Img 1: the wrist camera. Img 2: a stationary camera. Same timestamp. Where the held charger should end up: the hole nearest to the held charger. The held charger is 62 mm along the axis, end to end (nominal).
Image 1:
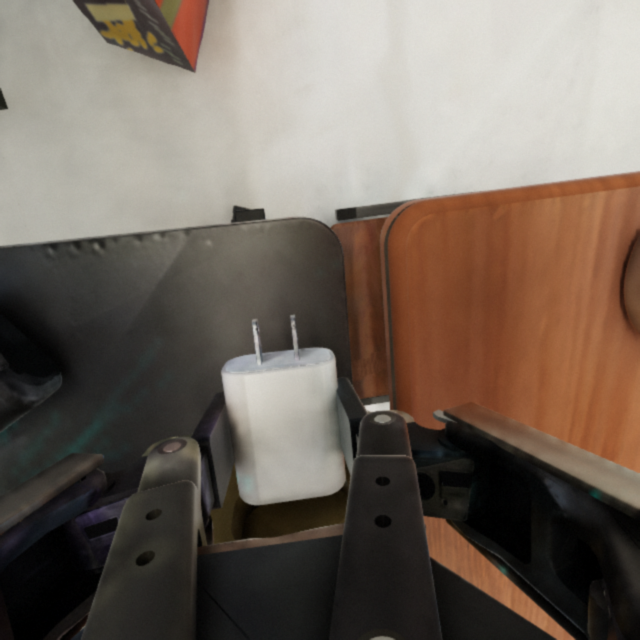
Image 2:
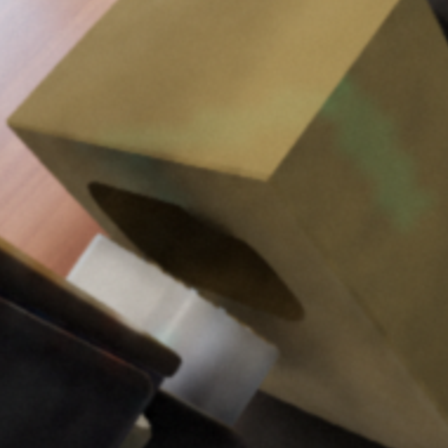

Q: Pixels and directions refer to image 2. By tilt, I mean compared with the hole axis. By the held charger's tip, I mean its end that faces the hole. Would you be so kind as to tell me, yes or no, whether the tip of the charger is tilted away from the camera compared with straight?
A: No

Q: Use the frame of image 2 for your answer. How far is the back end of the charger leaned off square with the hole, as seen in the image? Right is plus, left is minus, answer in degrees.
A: 3°

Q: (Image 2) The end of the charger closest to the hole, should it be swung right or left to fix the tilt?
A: It should be swung right.

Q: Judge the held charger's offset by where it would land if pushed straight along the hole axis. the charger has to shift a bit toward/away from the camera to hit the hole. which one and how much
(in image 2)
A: toward, 5.0 mm

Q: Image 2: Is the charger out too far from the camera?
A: Yes

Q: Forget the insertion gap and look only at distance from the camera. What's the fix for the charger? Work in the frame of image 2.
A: Move it toward the camera.

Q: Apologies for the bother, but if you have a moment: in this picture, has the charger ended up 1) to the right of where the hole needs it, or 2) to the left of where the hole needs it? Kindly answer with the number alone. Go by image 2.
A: 1
